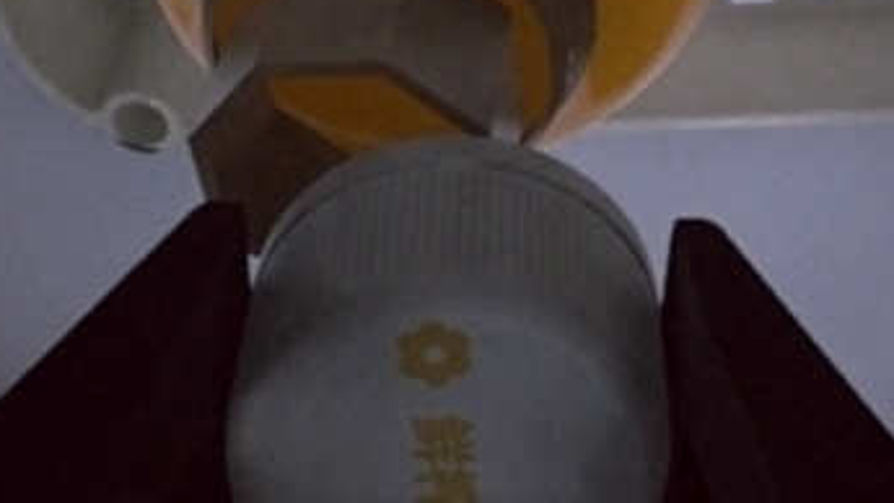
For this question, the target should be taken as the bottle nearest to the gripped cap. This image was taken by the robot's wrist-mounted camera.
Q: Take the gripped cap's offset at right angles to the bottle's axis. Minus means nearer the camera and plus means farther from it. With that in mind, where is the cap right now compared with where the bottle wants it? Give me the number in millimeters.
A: +4 mm
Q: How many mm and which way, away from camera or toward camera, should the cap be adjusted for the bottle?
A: 4 mm toward the camera.
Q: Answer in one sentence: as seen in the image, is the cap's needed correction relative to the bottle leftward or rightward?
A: Its needed correction is leftward.
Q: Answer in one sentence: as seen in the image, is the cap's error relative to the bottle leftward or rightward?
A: Its error is rightward.
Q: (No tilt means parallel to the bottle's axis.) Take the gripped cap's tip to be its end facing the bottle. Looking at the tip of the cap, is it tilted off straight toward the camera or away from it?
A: Away
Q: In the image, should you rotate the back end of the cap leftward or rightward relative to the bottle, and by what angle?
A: Leftward, 3°
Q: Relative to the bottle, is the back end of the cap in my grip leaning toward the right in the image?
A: Yes
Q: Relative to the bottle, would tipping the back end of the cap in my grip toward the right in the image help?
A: No
